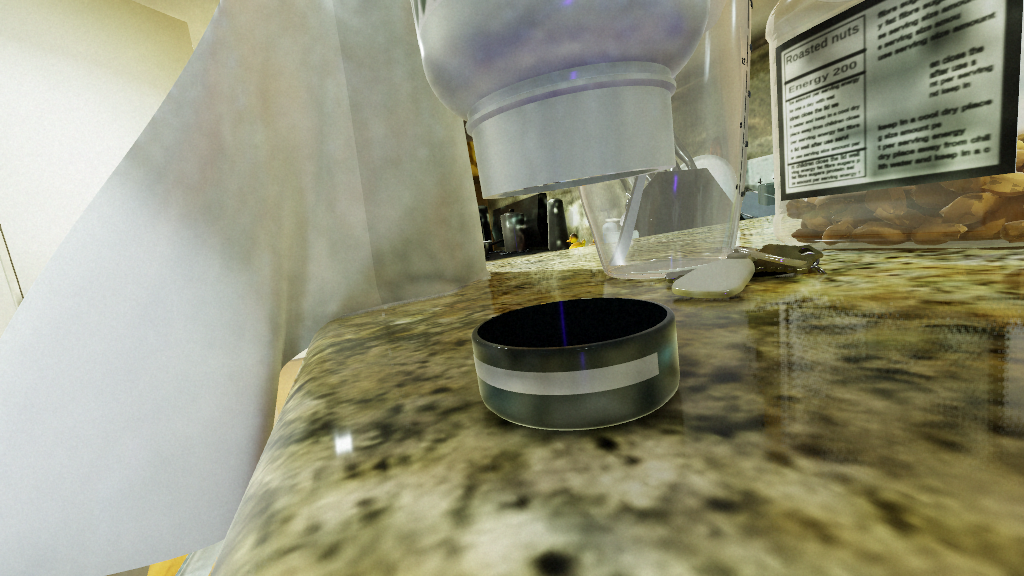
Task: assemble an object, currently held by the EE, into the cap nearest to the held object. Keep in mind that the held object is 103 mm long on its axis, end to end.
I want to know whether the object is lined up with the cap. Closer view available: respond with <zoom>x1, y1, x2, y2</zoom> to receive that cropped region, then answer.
<zoom>420, 0, 930, 510</zoom>
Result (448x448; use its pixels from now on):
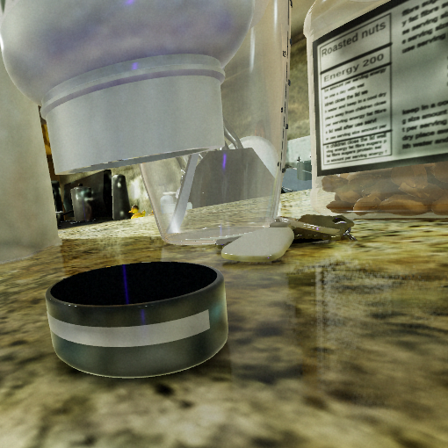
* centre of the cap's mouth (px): [130, 279]
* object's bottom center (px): [136, 161]
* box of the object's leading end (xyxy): [55, 145, 224, 175]
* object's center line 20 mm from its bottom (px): [124, 66]
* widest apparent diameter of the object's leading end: 172 px
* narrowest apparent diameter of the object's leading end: 7 px
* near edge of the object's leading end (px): [138, 156]
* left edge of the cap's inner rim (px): [51, 287]
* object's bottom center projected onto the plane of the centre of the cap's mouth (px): [148, 274]
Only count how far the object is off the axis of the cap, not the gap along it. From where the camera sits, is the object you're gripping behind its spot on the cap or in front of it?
Behind
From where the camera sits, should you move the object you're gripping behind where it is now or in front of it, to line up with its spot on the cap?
In front
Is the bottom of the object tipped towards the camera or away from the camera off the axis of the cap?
away
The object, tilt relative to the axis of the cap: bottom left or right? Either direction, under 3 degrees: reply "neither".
neither
